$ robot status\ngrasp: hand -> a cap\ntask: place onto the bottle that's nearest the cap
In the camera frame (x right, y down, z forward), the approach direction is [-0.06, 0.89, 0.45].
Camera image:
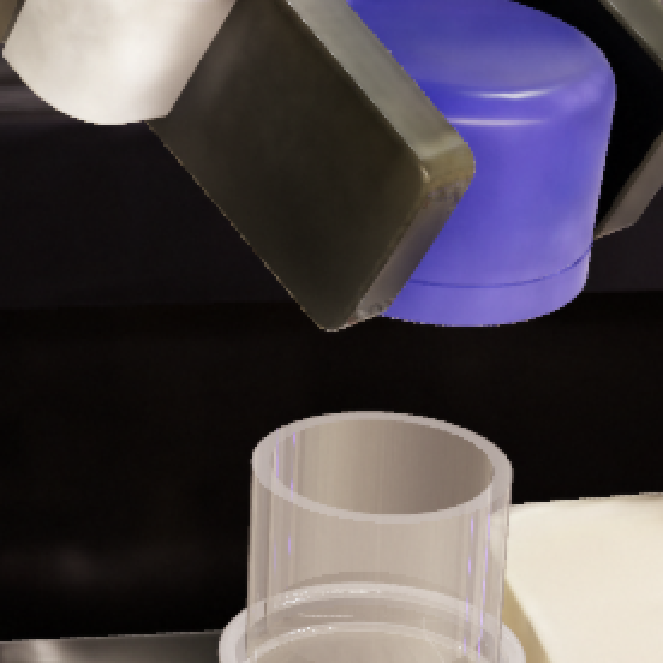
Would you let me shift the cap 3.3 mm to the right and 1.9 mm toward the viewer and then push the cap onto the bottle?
No. That move goes the wrong way. Swing the cap's upper end 3° to the left and 3° away from the viewer, pivoting on its lower end. Shift the cap 3.3 mm to the left and 1.9 mm toward the viewer. Then guide it straight on.
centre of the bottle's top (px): (382, 465)
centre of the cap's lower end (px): (429, 257)
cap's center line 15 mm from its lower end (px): (448, 110)
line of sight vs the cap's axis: 66°
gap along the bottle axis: 21.1 mm
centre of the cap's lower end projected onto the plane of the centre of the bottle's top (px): (416, 459)
